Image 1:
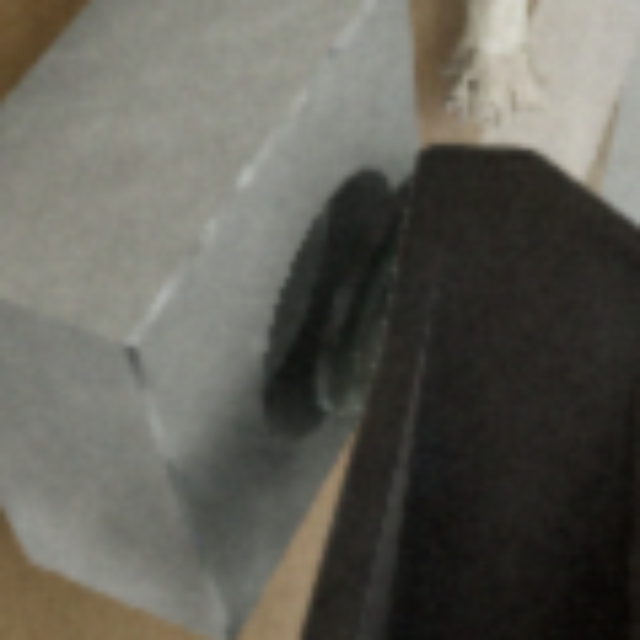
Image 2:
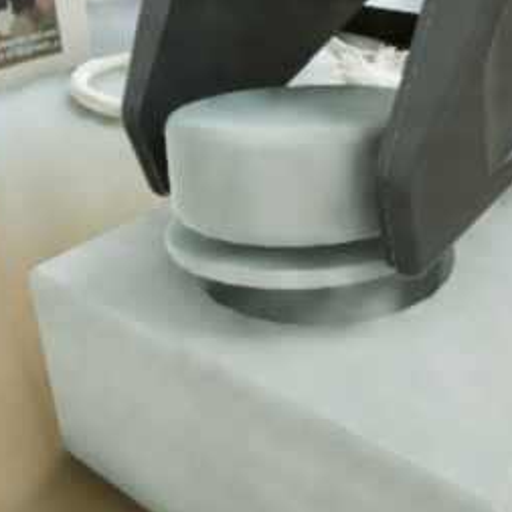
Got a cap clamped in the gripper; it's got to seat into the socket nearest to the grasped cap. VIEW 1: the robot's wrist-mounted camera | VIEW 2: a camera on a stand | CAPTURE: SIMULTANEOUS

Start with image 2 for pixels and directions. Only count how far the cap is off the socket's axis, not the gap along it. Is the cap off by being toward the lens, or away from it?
Toward the lens, 4.5 mm.
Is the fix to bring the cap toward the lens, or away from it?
Away from the lens, 4.5 mm.
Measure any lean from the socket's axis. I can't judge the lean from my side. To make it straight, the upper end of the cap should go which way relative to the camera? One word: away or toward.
toward
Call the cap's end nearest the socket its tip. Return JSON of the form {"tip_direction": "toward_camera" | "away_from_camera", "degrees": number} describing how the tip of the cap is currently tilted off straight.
{"tip_direction": "toward_camera", "degrees": 7}
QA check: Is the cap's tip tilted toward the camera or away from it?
The tip is tilted 7° toward the camera.
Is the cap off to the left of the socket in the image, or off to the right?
It's off to the left.
